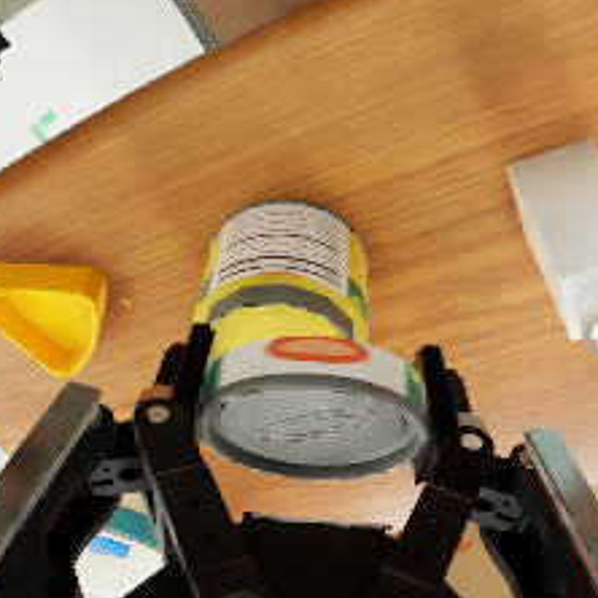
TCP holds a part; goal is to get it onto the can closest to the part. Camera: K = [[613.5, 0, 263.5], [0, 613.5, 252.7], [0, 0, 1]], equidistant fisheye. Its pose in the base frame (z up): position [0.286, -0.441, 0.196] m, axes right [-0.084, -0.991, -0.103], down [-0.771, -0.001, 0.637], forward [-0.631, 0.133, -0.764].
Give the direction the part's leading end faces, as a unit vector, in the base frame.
[0.16, -0.02, -0.99]
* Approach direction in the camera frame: [0.10, -0.64, 0.76]
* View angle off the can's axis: 50°

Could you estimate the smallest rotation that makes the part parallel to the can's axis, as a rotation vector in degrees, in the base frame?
[1, 9, 0]
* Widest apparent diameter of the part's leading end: 221 px
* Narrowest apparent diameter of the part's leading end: 104 px
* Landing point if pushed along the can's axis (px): [319, 317]
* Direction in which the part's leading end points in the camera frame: [0.11, -0.75, 0.65]
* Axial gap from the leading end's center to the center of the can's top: 31.6 mm

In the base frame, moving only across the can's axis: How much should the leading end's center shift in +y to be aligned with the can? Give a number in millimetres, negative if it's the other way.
15.0
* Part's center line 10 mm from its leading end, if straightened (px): [312, 425]
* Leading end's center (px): [314, 396]
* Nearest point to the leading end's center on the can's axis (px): [268, 434]

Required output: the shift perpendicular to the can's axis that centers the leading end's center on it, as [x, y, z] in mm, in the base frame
[-20.8, 15.0, 0.0]

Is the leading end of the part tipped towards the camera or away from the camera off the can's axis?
Towards

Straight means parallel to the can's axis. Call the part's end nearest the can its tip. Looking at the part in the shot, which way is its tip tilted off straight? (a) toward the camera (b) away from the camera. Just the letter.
a

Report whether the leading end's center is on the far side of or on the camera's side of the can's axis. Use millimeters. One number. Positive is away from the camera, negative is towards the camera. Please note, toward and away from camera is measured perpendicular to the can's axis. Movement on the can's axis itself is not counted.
-22.2

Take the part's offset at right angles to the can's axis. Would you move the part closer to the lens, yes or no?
No
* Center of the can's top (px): [277, 358]
